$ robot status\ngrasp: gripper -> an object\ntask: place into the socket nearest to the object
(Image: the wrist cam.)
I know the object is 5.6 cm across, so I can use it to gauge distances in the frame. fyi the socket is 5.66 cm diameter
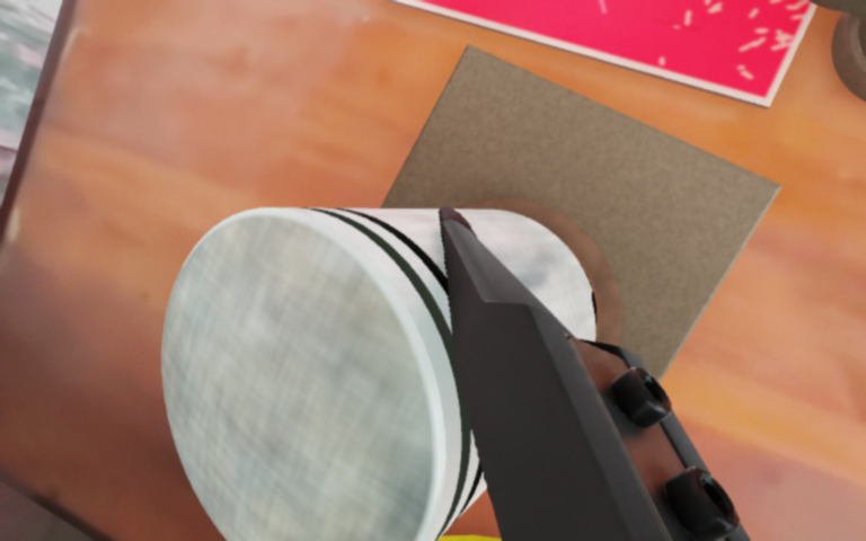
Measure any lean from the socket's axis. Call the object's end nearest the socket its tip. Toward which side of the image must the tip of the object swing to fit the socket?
Left
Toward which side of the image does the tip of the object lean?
Right
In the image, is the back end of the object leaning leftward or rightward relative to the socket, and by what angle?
Leftward, 17°
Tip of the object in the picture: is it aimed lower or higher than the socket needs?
higher
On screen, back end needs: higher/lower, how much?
Higher, 7°
